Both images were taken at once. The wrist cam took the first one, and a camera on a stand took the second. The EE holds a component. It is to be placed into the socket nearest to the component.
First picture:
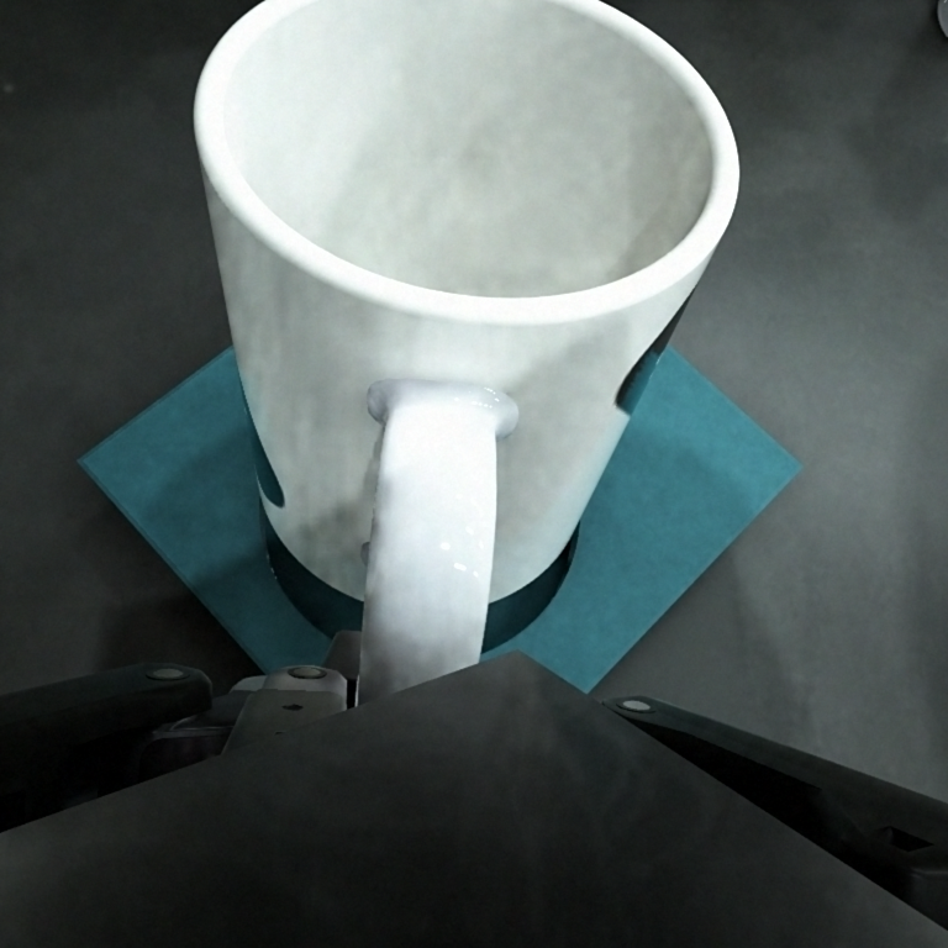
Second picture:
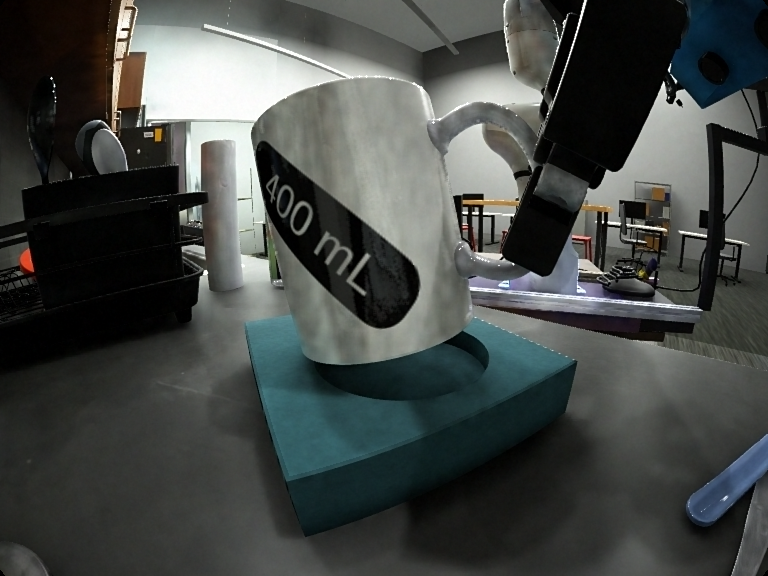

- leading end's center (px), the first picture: [424, 463]
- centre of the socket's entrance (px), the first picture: [422, 502]
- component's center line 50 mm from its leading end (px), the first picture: [442, 336]
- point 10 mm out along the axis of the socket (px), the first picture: [423, 490]
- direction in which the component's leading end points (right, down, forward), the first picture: [-0.12, 0.53, 0.84]
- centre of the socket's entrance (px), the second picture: [401, 351]
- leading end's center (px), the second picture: [387, 329]
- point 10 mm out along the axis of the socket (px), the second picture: [401, 333]
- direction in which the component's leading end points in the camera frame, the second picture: [0.21, 0.97, 0.15]
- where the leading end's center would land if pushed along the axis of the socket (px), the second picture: [387, 350]
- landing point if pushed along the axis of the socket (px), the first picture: [422, 477]

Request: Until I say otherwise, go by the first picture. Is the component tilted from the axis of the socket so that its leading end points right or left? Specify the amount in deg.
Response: left, 1.2 deg

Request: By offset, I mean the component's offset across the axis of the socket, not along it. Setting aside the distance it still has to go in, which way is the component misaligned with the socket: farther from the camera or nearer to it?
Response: Farther

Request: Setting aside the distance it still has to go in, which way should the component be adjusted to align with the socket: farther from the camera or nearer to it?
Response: Nearer

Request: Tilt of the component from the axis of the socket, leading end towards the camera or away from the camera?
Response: towards

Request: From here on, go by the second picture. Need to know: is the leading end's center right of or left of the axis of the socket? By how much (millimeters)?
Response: left, 6.8 mm
